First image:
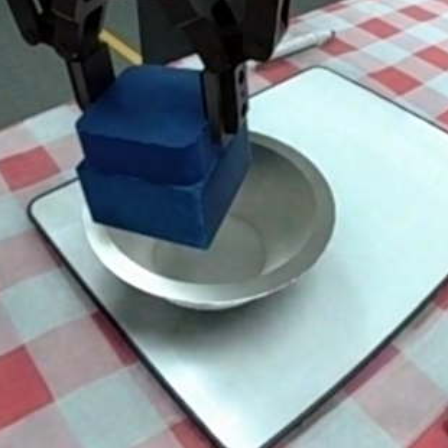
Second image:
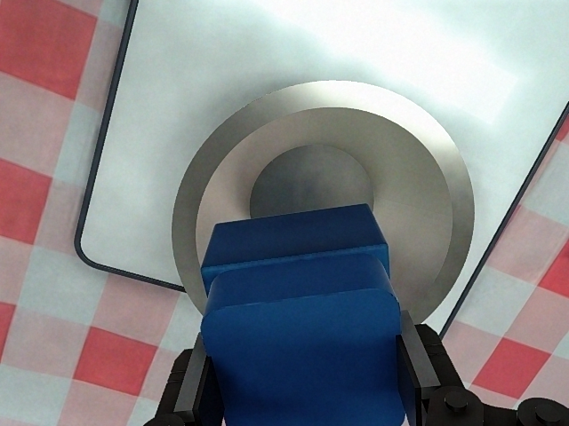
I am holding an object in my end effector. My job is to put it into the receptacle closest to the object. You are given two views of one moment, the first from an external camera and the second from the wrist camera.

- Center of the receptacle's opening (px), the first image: (209, 199)
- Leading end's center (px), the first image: (174, 194)
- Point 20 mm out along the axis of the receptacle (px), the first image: (209, 171)
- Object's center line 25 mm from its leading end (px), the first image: (166, 157)
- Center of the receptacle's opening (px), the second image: (326, 238)
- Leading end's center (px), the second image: (300, 278)
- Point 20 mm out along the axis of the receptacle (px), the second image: (335, 258)
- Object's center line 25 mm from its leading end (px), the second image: (303, 312)
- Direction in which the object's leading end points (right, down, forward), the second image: [-0.01, -0.40, 0.92]
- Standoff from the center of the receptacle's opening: 9.1 mm
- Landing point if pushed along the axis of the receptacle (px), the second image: (298, 268)
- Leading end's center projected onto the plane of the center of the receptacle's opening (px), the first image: (174, 207)
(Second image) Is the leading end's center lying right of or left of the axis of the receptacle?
Left
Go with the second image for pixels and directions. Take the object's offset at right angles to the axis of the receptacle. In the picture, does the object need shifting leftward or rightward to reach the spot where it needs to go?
It needs shifting rightward.
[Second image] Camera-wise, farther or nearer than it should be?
Farther
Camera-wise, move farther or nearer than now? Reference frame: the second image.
Nearer
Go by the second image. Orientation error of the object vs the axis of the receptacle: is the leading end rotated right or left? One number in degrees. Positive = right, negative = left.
+6
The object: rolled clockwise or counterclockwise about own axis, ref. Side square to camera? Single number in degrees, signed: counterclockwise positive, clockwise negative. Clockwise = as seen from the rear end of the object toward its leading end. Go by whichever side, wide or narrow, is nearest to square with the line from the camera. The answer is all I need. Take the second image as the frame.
+4
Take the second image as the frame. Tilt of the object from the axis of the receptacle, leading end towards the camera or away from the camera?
Towards
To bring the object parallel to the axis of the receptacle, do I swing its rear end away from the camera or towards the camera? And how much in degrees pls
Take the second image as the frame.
2° towards
